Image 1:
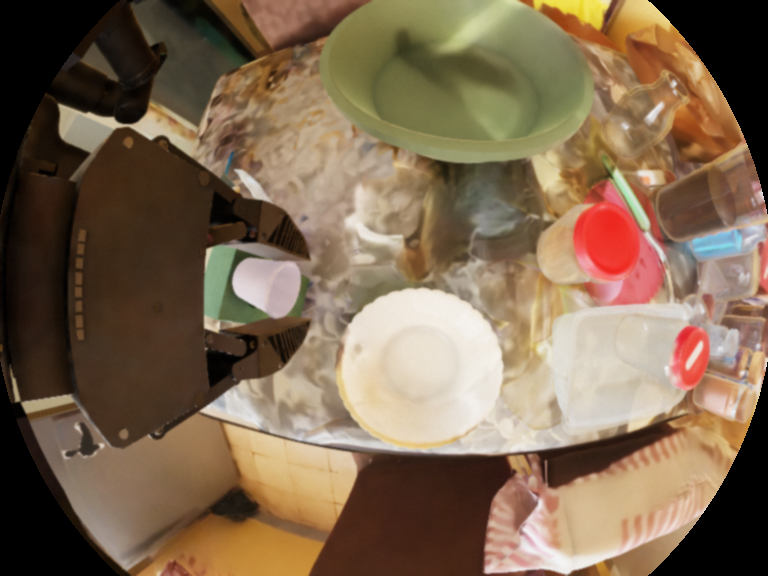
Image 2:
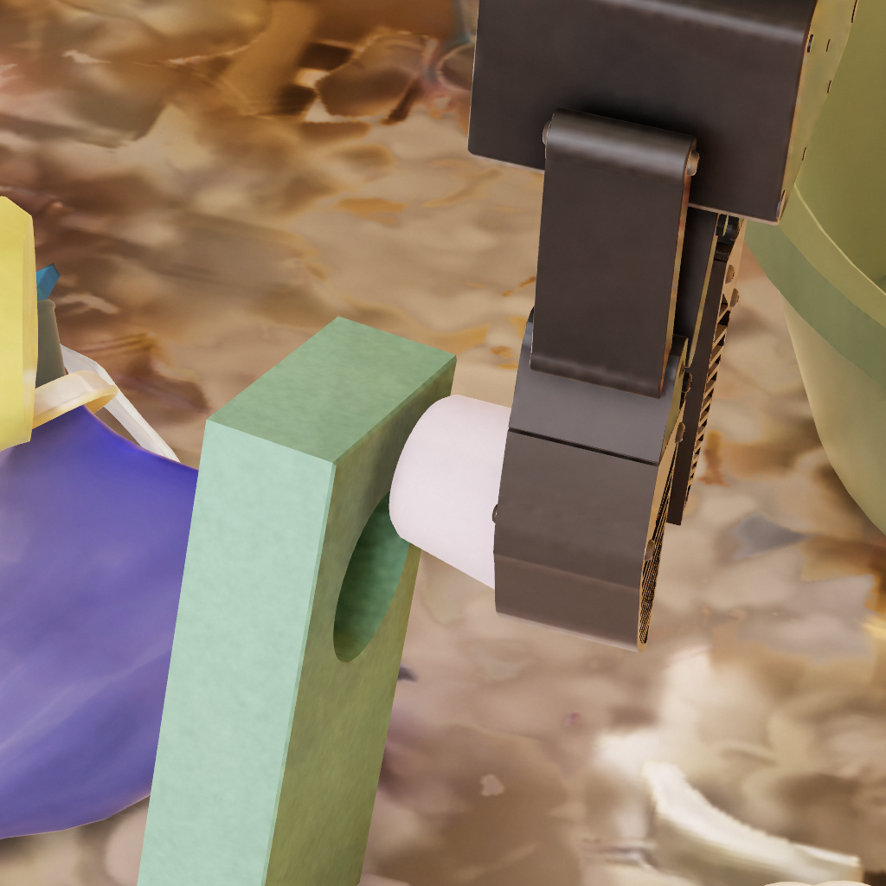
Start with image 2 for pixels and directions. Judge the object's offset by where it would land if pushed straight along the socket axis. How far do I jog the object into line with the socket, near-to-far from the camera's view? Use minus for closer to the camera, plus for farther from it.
+10.8 mm
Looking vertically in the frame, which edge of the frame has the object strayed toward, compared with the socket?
The top edge
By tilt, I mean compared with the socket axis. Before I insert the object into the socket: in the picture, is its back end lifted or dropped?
Dropped
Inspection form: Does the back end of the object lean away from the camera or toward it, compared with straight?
The back end leans 4° toward the camera.
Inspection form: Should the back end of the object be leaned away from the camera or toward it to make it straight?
The back end should be leaned 4° away from the camera.
